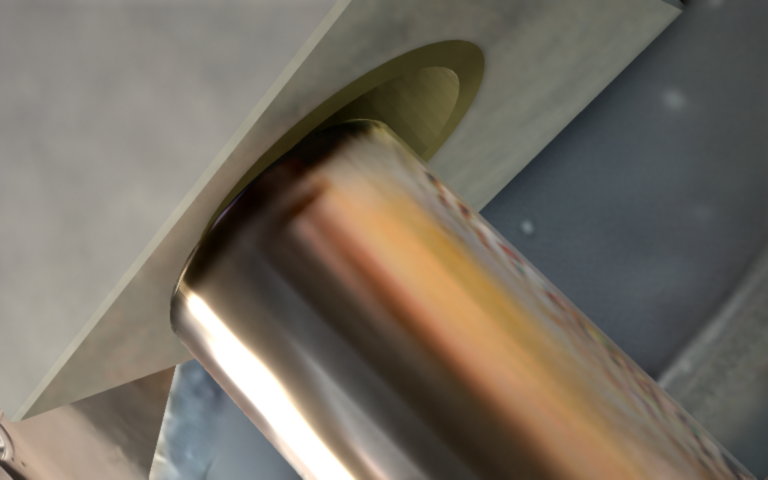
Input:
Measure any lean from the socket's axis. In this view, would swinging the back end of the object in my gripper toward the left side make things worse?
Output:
No
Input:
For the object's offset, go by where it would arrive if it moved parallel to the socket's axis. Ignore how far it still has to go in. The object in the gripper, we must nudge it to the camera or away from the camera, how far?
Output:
Away from the camera, 7.4 mm.
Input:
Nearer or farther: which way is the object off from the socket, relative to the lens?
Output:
Nearer
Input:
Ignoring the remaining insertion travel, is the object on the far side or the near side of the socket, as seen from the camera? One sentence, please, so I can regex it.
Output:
It is on the near side.
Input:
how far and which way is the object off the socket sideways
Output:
8.2 mm left
